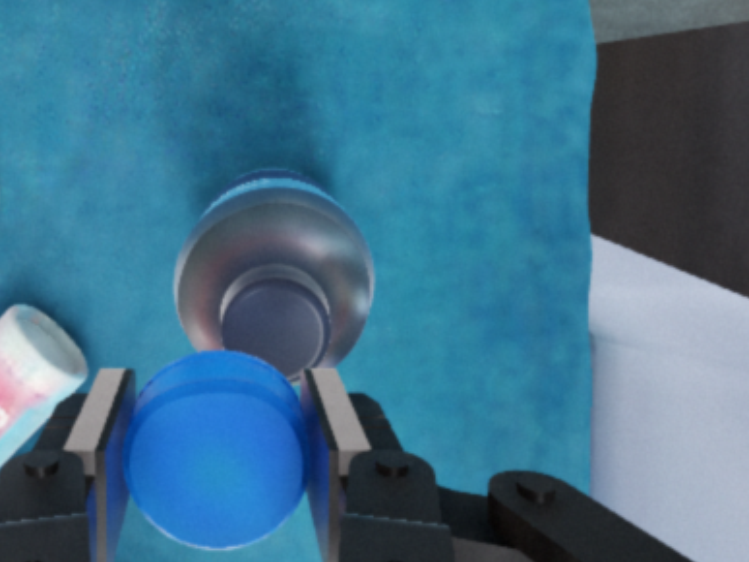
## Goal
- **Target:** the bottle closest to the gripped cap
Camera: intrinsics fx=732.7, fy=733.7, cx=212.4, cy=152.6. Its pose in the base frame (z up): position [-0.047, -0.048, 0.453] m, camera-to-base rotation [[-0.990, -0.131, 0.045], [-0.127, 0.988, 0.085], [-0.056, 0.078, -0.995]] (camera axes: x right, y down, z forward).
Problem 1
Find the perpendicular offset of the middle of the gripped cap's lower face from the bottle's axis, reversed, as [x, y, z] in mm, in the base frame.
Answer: [-11.8, -8.0, 0.0]
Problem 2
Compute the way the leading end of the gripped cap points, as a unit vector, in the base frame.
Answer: [0.06, 0.00, -1.00]
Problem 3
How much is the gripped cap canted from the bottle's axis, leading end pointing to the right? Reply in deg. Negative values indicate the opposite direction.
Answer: -3
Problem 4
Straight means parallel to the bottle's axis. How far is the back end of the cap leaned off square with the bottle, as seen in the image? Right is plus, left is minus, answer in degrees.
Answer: 3°
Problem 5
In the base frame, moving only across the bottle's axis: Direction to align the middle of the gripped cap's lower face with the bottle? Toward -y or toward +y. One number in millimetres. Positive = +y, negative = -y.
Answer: -8
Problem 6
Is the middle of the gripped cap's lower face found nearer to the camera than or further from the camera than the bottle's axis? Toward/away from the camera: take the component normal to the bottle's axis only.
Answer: further
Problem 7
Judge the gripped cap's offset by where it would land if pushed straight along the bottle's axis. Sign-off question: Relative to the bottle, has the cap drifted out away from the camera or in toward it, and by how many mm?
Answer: Out away from the camera, 6 mm
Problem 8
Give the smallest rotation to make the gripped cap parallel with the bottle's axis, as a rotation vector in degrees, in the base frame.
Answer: [0, 3, 0]
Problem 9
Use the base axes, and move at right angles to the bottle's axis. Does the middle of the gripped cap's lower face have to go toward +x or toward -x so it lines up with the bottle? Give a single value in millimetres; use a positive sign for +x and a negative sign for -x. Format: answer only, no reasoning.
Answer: -12
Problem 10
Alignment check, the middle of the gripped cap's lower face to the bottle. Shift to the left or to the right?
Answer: right
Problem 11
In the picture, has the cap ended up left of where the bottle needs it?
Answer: Yes
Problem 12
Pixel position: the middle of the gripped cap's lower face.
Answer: (217, 428)
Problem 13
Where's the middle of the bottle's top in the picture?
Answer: (276, 334)
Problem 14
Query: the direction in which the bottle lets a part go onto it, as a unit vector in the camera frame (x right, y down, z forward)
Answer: [0.06, -0.08, 1.00]
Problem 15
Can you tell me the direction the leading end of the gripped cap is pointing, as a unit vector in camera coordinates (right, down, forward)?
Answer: [0.00, -0.09, 1.00]
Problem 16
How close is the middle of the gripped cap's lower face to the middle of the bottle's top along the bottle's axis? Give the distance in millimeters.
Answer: 39 mm
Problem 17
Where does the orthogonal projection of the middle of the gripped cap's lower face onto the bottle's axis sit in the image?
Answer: (282, 399)
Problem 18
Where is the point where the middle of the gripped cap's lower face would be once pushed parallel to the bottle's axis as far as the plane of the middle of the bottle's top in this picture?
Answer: (225, 358)
